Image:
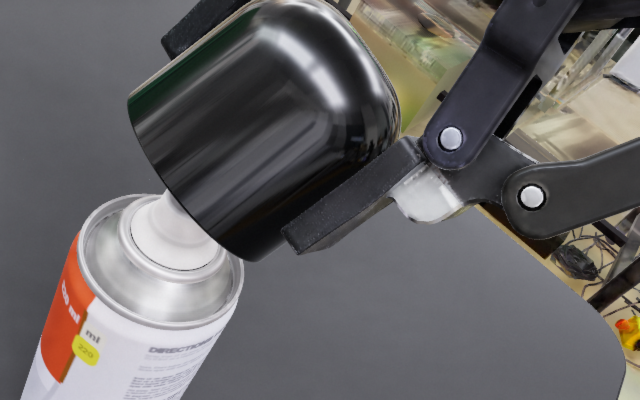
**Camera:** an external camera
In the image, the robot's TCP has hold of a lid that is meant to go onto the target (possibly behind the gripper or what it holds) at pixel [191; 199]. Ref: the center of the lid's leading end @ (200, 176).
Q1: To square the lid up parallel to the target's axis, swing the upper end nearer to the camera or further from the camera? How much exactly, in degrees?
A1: nearer, 22 degrees
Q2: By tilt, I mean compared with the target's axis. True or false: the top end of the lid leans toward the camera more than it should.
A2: False
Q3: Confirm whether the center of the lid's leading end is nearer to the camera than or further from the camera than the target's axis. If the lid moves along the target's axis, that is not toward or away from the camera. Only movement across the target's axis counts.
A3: nearer
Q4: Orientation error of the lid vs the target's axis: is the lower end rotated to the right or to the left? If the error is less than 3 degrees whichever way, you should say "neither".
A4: left
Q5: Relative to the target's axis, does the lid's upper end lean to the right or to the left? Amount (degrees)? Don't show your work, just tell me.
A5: right, 27 degrees
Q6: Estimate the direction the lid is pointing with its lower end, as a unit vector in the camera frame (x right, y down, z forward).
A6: [-0.81, 0.57, 0.16]
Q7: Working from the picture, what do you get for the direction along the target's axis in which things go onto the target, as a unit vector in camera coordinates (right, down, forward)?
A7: [-0.44, 0.68, 0.59]
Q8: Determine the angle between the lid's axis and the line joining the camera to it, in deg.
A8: 74 degrees
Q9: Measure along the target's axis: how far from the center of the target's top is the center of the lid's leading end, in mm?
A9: 15.1 mm
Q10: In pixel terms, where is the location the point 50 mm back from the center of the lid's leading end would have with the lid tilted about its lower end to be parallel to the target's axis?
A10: (279, 8)
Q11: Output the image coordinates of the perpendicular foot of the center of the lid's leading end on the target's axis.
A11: (210, 160)
